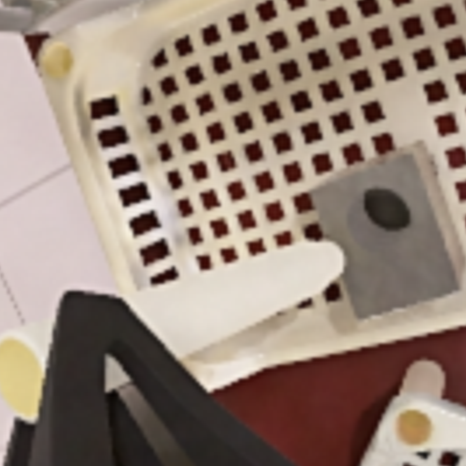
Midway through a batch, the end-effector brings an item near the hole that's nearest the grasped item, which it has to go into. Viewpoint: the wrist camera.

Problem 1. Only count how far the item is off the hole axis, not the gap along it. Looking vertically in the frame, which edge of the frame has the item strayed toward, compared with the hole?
The bottom edge
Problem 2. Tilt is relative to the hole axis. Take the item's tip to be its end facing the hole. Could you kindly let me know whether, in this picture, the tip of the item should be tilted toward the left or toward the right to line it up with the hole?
The tip should be tilted toward the left.
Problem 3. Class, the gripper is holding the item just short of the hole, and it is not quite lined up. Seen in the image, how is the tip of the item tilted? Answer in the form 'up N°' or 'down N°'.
down 3°
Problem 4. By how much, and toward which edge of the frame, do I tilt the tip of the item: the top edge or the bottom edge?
3° toward the top edge
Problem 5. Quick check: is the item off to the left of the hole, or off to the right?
It's off to the left.
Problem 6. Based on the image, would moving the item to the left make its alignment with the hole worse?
Yes
